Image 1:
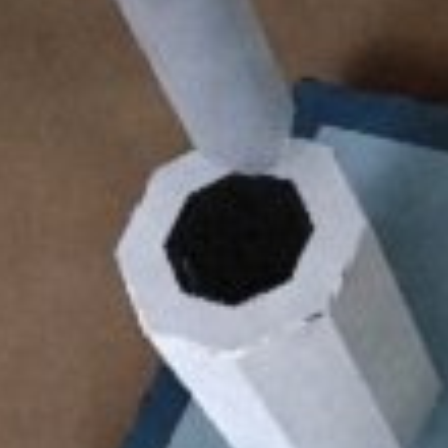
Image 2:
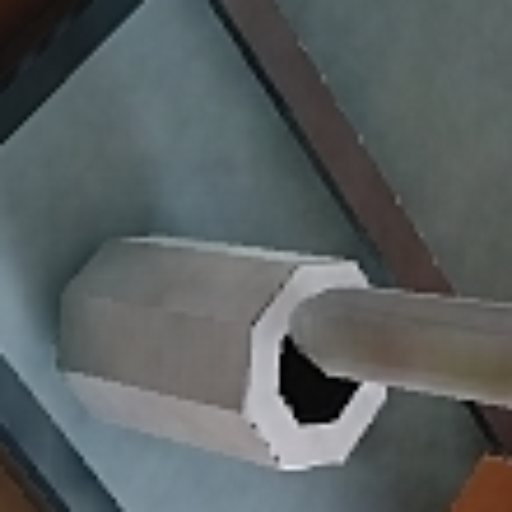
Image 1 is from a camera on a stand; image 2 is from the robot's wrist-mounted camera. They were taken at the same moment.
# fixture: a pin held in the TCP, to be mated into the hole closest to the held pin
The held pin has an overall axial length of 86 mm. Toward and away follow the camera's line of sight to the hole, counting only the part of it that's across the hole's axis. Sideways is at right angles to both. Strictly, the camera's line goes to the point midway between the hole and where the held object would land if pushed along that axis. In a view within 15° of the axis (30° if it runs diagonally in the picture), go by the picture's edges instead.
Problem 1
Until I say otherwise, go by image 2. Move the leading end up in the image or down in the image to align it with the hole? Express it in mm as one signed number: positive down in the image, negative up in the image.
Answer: 3.7
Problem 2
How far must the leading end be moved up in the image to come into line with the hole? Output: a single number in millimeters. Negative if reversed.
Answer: -3.7
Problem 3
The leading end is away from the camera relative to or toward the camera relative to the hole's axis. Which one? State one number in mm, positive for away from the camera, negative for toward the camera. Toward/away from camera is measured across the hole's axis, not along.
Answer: -6.3
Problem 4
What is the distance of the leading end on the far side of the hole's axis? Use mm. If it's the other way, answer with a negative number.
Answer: -6.3
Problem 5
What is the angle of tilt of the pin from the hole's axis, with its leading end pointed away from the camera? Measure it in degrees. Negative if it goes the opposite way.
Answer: 0
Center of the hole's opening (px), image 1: (237, 237)
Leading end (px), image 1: (257, 151)
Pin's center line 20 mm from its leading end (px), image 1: (193, 19)
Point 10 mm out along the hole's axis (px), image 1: (204, 181)
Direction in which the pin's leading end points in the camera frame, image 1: [0.36, 0.35, 0.86]
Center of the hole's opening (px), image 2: (322, 363)
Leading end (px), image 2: (305, 324)
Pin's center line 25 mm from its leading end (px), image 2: (476, 349)
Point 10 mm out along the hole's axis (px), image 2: (385, 375)
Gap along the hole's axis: 2.7 mm
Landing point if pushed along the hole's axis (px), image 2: (288, 321)
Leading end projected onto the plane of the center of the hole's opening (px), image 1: (265, 166)
